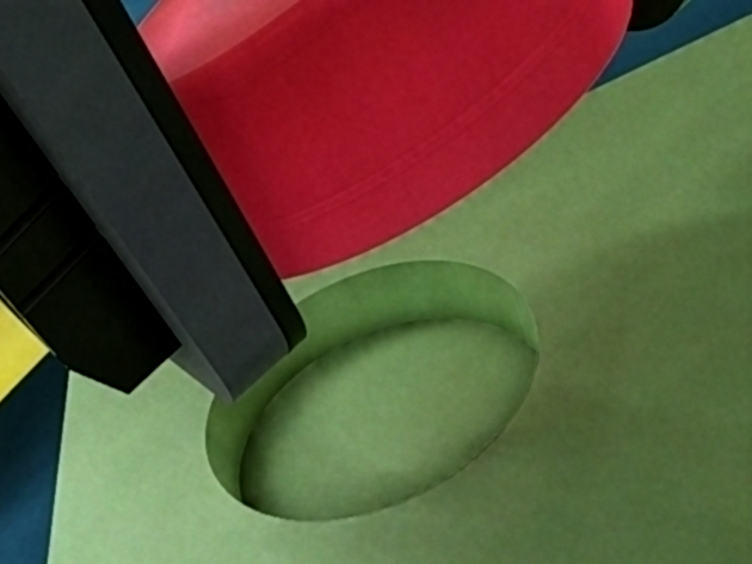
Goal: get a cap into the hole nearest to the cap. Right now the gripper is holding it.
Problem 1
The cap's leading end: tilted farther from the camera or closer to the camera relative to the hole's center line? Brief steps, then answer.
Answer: If it were straight, the cap would be seen about 58° from end-on
It's seen about 66° from end-on
Its tail end leans 66 - 58 = 8° farther from the camera, so its leading end points closer to the camera
So: closer
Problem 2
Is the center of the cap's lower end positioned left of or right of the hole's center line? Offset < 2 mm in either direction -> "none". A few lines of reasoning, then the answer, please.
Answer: Leading end at [379, 130], hole at [351, 385]
Gap along the axis ≈ 26.3 mm
Pushed straight in, it lands at [470, 359]
Its miss has a component of 118.1 px right
Scale that way ≈ 11.72 px/mm
Offset = 118.1 / 11.72 = 10.1 mm
So: right
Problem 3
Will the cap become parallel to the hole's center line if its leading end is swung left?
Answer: yes
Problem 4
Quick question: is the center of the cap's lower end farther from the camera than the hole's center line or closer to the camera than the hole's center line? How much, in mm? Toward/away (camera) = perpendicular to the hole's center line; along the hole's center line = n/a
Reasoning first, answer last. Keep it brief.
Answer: Leading end at [379, 130], hole at [351, 385]
Gap along the axis ≈ 26.3 mm
Pushed straight in, it lands at [470, 359]
Its miss has a component of 28.0 px closer to the camera
Scale that way ≈ 7.32 px/mm
Offset = 28.0 / 7.32 = 3.8 mm
So: 3.8 mm closer
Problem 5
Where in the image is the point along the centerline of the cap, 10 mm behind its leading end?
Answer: [318, 7]
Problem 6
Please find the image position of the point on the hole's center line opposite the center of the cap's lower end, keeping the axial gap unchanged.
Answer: [241, 186]
